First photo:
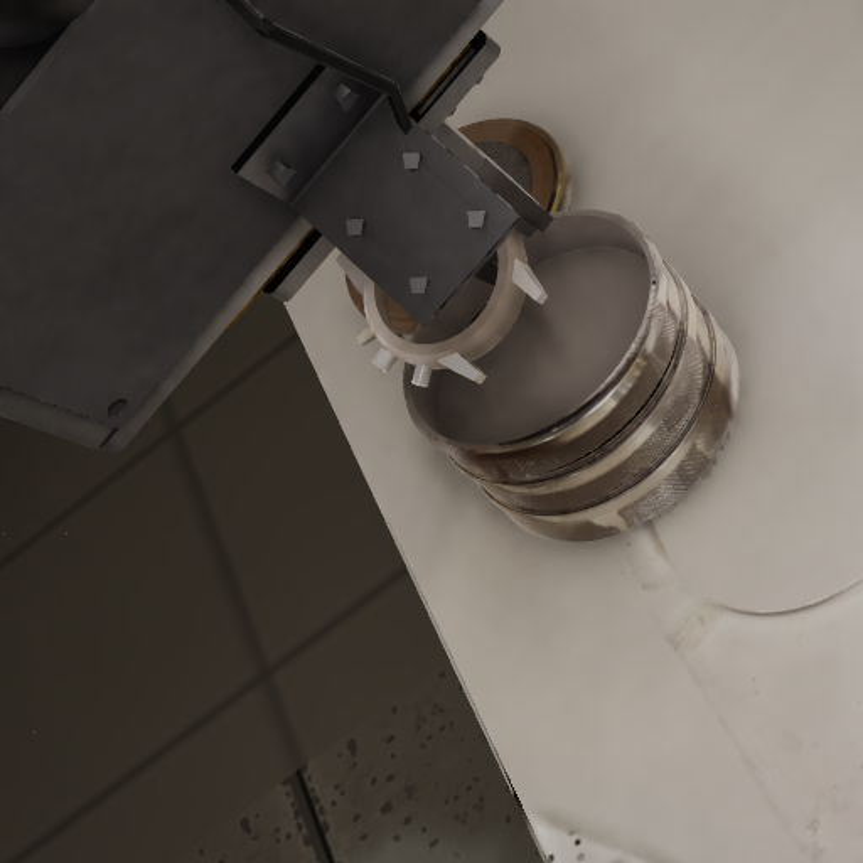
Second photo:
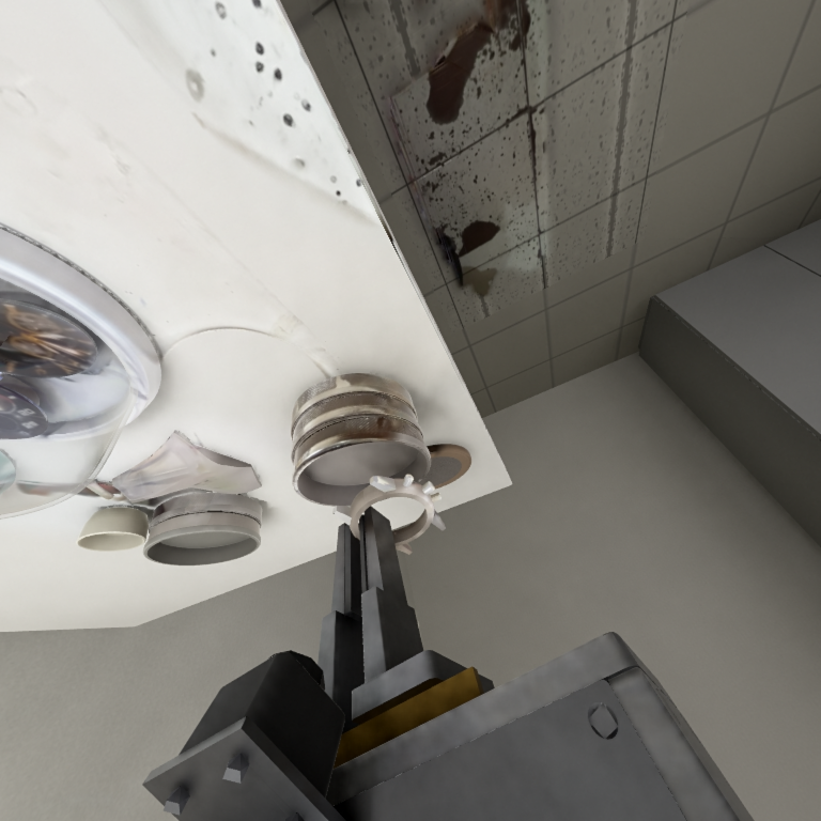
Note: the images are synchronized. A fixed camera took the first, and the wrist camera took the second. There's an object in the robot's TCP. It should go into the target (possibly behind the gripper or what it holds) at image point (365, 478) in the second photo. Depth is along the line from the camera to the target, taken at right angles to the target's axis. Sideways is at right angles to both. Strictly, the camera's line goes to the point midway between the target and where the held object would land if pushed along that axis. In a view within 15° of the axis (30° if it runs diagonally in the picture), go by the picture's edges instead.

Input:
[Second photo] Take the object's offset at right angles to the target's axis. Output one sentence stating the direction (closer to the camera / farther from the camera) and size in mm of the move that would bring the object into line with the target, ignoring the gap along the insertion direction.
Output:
Move it 4.1 mm closer to the camera.

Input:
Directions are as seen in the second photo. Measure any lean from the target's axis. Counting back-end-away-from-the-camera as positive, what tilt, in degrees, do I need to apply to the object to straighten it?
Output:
20 degrees

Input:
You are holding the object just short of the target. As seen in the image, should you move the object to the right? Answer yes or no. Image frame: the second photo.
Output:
No

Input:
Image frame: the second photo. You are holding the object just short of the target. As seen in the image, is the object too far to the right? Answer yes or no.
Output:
Yes
